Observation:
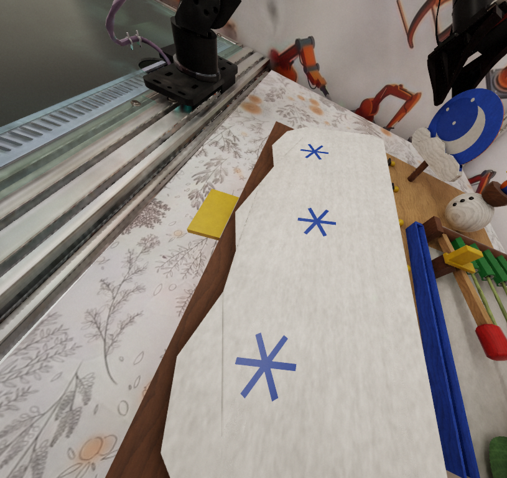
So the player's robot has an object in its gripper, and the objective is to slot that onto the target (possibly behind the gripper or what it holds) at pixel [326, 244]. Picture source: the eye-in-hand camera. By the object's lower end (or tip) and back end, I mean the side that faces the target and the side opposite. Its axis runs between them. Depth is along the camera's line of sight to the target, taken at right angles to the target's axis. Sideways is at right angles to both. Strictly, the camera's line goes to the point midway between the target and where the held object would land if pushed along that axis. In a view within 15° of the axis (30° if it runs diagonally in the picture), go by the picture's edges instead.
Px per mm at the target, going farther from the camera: 0.8

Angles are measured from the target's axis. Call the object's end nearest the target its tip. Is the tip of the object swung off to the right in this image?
Yes.

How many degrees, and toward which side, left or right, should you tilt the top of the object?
16 degrees, right
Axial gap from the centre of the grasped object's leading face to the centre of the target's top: 22.7 mm
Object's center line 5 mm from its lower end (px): (318, 221)
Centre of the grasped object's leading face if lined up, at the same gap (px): (337, 231)

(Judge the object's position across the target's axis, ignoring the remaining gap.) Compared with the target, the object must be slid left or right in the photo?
Right

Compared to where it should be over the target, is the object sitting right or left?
left
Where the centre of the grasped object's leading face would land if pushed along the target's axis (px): (308, 239)

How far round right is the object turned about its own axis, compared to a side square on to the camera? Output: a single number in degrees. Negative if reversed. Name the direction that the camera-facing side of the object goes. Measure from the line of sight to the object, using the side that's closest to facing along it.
-1
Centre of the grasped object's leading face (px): (317, 225)
